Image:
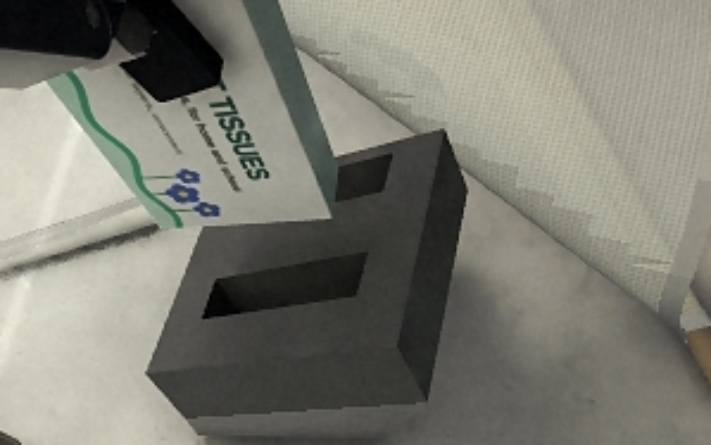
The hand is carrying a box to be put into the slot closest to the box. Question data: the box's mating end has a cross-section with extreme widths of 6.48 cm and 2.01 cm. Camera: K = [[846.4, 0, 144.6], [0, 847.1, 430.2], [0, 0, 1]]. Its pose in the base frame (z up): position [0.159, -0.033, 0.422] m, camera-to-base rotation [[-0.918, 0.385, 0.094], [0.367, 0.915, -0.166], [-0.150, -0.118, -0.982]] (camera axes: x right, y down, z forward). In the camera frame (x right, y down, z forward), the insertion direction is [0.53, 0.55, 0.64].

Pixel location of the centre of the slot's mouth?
(280, 287)
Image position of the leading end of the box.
(246, 200)
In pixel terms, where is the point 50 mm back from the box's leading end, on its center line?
(199, 116)
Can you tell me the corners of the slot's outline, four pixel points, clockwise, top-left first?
(215, 279), (368, 250), (356, 296), (200, 319)
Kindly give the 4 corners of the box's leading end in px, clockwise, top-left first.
(168, 182), (339, 167), (332, 219), (160, 229)
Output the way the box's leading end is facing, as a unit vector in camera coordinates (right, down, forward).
[0.40, 0.28, 0.87]
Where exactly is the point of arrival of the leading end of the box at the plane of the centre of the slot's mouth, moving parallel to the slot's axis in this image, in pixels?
(289, 269)
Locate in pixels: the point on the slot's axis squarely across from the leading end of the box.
(236, 218)
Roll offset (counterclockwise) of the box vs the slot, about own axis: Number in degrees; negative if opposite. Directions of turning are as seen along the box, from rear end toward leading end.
0
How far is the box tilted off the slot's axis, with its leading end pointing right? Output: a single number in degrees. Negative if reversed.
-1
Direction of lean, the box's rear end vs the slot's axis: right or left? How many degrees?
Right, 1°
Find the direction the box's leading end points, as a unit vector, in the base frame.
[-0.18, 0.26, -0.95]
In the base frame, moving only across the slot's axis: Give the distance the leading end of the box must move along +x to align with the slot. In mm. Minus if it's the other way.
+6
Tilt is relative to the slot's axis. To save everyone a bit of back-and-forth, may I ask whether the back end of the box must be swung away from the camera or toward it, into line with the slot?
Away
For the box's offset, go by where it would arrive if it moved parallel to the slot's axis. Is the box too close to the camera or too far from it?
Too far
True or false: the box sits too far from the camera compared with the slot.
True
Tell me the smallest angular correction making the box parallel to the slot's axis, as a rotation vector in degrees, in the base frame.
[21, 4, -3]
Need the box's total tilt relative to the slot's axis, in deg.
22°
